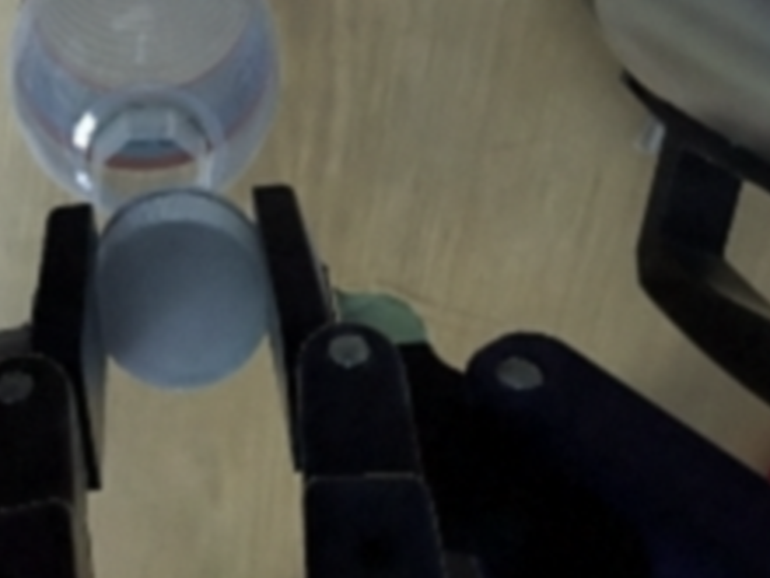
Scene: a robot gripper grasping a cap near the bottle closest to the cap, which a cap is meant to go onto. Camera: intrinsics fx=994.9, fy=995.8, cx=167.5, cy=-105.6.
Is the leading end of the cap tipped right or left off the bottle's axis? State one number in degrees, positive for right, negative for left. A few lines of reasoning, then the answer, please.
Leading end at [179, 269]
10 mm back along its center line: [181, 299]
If it were straight, that would be at [183, 312]
The difference has a component of 1.5 px left
At about 6.5 px/mm, that's 1.5 / 6.5 = 0.2 mm
Its back end leans asin(0.2 / 10) = 1° that way, so its leading end points right
Answer: 1
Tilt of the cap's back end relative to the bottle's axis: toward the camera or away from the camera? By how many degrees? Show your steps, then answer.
If it were straight, the cap would be seen about 38° from end-on
It's seen about 25° from end-on
Its back end leans 38 - 25 = 13° toward the camera, so its leading end points away from the camera
Answer: 13° toward
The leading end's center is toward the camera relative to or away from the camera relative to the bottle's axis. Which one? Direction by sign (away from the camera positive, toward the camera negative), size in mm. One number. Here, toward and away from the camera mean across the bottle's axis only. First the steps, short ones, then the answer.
Leading end at [179, 269], bottle at [150, 184]
Gap along the axis ≈ 26.0 mm
Pushed straight on, it lands at [172, 180]
Its miss has a component of 2.8 px toward the camera
Scale that way ≈ 4.62 px/mm
Offset = 2.8 / 4.62 = 0.6 mm
Answer: -0.6
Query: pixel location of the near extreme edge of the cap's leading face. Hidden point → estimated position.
[174, 183]
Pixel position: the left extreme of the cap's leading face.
[91, 275]
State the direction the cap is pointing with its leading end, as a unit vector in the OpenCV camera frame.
[-0.01, -0.07, 1.00]
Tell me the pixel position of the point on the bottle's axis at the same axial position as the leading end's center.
[154, 274]
